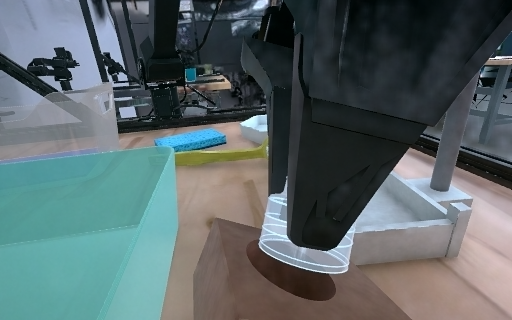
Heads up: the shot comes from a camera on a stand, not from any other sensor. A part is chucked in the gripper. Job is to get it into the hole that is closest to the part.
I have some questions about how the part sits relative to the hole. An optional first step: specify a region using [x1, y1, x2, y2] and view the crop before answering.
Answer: [220, 120, 420, 320]
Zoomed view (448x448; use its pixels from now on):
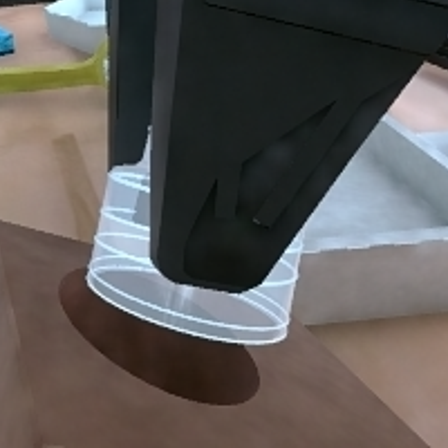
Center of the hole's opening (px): (157, 325)
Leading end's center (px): (182, 301)
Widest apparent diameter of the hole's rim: 225 px
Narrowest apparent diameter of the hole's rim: 94 px
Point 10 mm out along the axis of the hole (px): (184, 260)
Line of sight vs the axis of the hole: 65.7°
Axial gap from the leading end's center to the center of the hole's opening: 3.9 mm
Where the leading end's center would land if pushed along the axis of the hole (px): (172, 325)
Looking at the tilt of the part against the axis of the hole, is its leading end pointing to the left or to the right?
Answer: Right
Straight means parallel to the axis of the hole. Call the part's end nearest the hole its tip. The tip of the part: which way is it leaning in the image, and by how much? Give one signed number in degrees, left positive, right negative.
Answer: -11.7°
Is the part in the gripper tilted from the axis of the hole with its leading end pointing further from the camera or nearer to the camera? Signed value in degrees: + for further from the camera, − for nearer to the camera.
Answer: -6.6
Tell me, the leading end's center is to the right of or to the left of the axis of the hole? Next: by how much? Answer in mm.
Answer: 1.9 mm right
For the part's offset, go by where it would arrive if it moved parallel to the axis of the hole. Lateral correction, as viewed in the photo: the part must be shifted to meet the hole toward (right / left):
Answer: Left
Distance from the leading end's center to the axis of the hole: 3.0 mm
